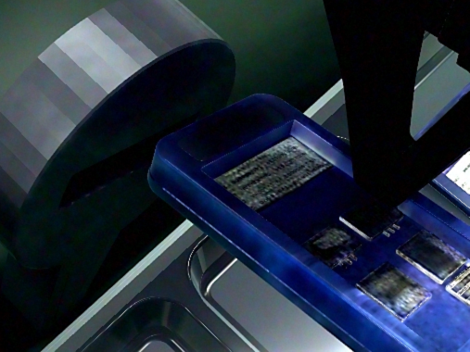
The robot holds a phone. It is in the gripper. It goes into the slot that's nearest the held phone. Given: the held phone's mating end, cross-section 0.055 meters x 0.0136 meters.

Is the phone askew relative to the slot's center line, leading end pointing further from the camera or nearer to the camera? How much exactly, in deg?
Further, 8°
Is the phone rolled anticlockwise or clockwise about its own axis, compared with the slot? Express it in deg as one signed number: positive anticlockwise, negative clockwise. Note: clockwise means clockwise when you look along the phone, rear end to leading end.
1
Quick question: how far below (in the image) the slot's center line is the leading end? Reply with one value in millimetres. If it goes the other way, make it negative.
-20.8
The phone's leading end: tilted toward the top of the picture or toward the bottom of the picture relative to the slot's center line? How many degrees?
Down, 5°
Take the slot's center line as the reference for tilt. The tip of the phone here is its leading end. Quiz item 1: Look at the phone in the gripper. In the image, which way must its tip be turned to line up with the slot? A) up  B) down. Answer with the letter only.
A
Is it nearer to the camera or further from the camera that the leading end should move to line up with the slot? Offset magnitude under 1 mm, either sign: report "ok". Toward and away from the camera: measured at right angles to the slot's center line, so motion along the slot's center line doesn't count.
ok
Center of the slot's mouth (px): (131, 159)
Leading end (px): (202, 130)
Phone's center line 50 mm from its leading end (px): (335, 226)
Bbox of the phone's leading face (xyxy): [142, 88, 258, 175]
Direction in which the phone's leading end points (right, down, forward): [-0.71, -0.53, 0.47]
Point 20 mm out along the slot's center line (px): (177, 203)
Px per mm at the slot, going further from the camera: 1.2
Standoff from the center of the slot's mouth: 10.1 mm
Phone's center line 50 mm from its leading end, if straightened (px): (327, 244)
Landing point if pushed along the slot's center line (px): (179, 109)
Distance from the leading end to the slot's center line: 20.8 mm
